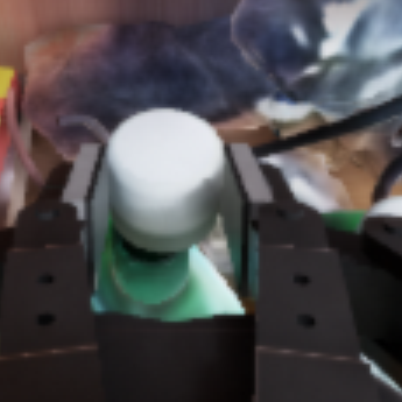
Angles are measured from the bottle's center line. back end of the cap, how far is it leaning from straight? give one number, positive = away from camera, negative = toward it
+8.0°

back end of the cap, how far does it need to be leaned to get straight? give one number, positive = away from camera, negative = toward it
-8.0°

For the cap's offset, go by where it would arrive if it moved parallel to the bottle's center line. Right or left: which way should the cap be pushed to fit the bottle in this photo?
It should be pushed to the left.

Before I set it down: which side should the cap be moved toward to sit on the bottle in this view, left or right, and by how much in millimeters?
Left, 4 millimeters

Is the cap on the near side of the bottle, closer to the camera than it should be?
No

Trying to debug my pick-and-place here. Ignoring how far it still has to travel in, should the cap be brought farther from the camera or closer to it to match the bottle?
Closer
